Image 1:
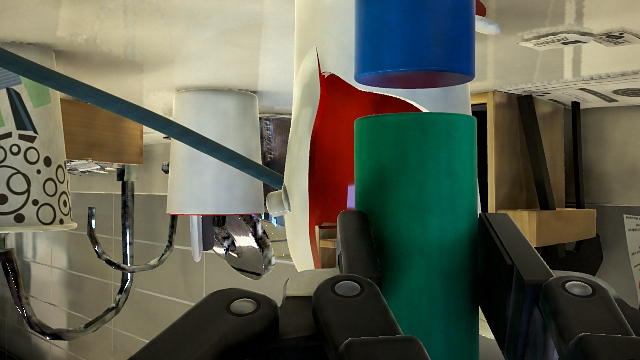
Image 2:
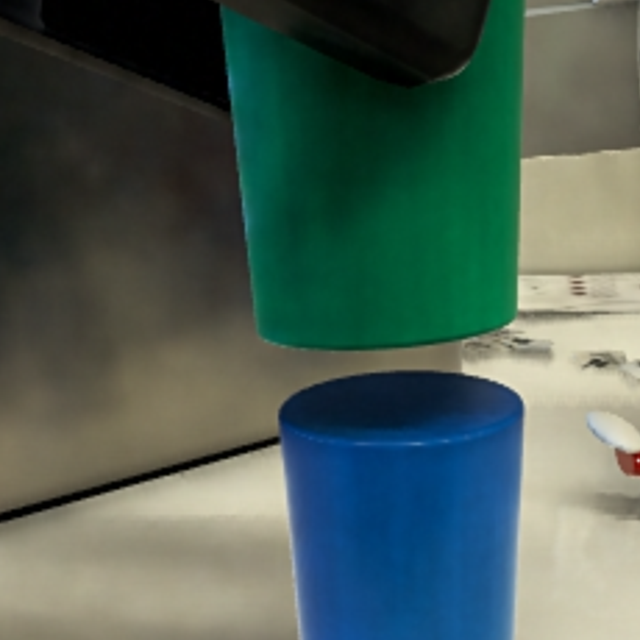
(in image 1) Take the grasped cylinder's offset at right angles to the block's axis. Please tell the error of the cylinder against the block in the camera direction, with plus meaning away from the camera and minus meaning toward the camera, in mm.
-1.7 mm
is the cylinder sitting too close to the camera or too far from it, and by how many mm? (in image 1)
too close to the camera, 1.7 mm
